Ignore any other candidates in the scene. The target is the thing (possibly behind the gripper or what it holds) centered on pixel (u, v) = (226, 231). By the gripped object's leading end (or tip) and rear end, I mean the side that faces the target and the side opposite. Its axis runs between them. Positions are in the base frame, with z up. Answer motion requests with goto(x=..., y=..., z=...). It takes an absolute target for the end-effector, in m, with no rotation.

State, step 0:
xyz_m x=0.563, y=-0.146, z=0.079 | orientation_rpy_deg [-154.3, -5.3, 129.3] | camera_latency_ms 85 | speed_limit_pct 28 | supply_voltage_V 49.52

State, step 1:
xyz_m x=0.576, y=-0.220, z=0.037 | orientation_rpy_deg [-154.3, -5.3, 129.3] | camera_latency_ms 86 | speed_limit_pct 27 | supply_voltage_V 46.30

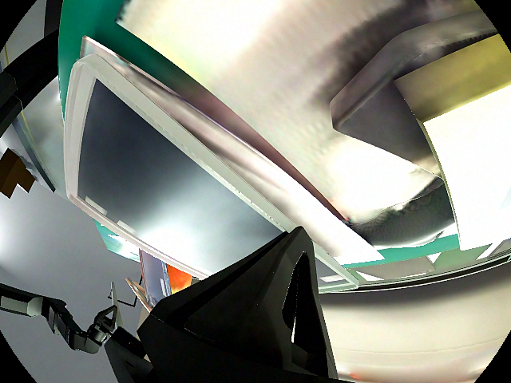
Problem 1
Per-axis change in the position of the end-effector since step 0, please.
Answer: x=0.013, y=-0.074, z=-0.042
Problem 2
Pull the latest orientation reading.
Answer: [-154.3, -5.3, 129.3]
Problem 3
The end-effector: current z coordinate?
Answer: 0.037 m
